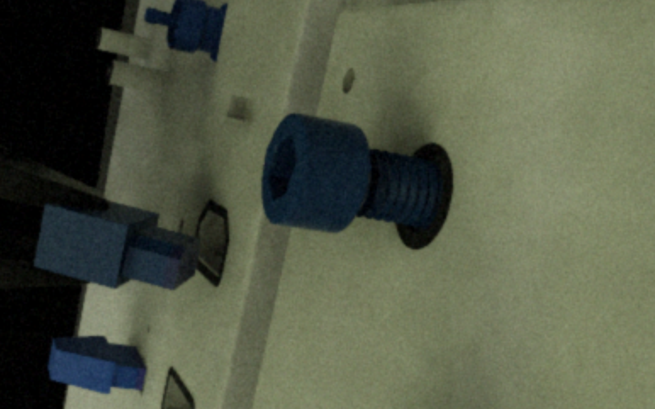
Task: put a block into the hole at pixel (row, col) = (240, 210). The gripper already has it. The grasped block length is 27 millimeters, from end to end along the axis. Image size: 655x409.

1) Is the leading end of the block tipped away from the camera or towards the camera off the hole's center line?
Towards

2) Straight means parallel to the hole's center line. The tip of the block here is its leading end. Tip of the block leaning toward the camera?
Yes

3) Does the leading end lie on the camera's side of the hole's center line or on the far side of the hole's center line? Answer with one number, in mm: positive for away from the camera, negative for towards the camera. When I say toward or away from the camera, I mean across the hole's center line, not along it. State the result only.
-12

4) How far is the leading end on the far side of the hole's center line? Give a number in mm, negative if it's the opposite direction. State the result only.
-12
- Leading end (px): (189, 262)
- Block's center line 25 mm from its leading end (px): (68, 230)
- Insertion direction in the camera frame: [0.93, 0.14, 0.33]
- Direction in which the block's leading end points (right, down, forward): [0.96, 0.25, -0.14]
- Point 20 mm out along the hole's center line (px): (116, 225)
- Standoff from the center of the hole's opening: 7 mm
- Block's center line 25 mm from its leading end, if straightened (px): (59, 243)
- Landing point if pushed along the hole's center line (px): (224, 267)
